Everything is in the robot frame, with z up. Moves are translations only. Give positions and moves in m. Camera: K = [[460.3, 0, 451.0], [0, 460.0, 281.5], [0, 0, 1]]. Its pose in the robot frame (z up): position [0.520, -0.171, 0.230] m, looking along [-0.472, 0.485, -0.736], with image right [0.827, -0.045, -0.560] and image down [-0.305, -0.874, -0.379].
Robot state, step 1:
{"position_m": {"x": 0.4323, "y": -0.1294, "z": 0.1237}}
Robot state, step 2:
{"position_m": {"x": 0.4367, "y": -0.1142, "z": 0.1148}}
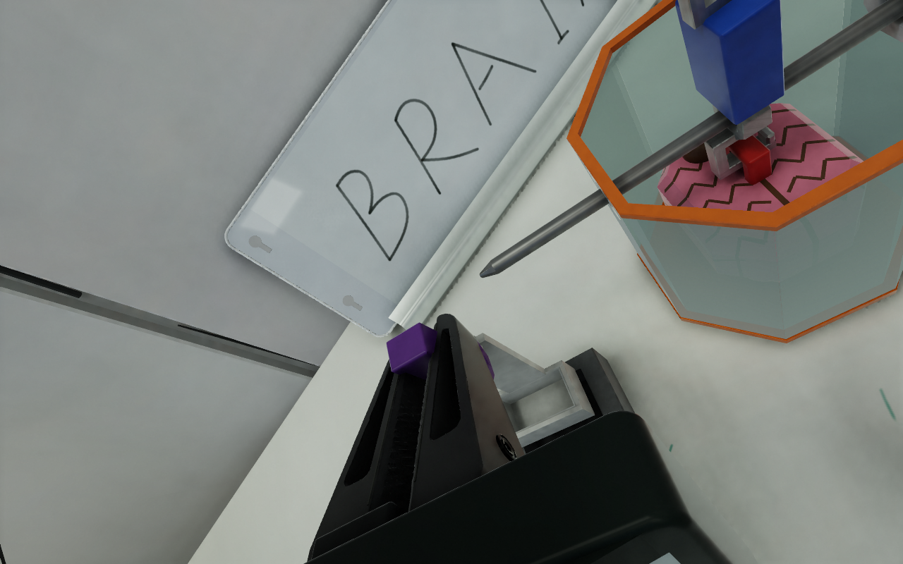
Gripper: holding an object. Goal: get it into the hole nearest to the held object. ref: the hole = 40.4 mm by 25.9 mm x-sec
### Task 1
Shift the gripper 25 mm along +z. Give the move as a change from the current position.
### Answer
{"x": 0.0000, "y": 0.0000, "z": 0.0250}
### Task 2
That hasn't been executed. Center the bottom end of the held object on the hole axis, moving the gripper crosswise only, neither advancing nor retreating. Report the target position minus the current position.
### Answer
{"x": 0.0014, "y": -0.0013, "z": 0.0000}
